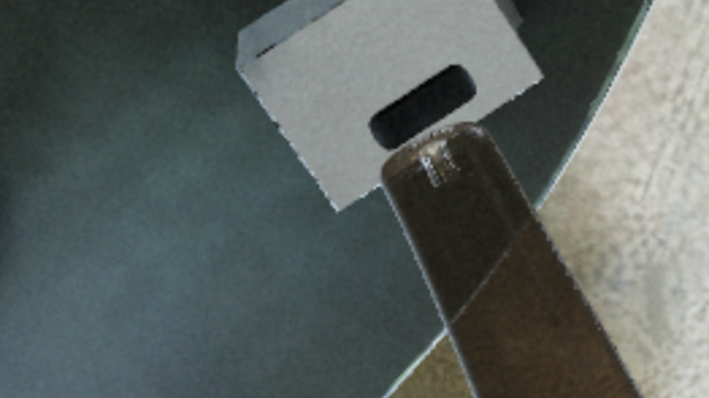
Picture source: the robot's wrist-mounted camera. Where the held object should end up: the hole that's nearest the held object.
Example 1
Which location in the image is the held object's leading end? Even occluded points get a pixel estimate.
[428, 147]
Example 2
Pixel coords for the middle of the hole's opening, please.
[422, 107]
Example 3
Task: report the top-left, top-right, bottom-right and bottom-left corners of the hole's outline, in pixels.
[362, 121], [459, 58], [482, 92], [385, 155]
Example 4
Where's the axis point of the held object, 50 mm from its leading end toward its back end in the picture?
[478, 241]
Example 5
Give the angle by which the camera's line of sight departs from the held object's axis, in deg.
20.3°
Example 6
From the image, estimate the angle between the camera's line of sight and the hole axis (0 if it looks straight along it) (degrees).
13.7°
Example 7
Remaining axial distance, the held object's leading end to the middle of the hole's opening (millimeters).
Can't tell exactly when looking along the axis: about 25 to 56 mm. A look from the side would help.
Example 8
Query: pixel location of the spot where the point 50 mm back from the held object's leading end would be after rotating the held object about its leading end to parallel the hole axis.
[466, 219]
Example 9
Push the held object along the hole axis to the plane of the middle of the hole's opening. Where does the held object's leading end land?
[410, 113]
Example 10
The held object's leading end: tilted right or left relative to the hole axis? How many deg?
Left, 2.2°
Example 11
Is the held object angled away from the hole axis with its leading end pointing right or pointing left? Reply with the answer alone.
Left
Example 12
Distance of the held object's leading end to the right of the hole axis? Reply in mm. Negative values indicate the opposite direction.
-2.7
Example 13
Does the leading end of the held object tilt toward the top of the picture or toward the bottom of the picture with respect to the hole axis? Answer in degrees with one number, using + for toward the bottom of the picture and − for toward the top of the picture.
-4.5
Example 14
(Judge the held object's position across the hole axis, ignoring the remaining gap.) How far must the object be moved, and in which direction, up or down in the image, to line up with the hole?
1.2 mm up
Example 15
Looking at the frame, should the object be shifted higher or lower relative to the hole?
Higher
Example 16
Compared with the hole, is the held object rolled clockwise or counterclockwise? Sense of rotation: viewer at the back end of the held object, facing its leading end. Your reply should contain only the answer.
Clockwise
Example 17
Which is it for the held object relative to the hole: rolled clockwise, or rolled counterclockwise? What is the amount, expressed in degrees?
Clockwise, 7.4°
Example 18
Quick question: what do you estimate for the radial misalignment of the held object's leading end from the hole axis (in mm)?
2.9 mm
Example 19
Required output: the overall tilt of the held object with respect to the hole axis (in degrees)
5.0°
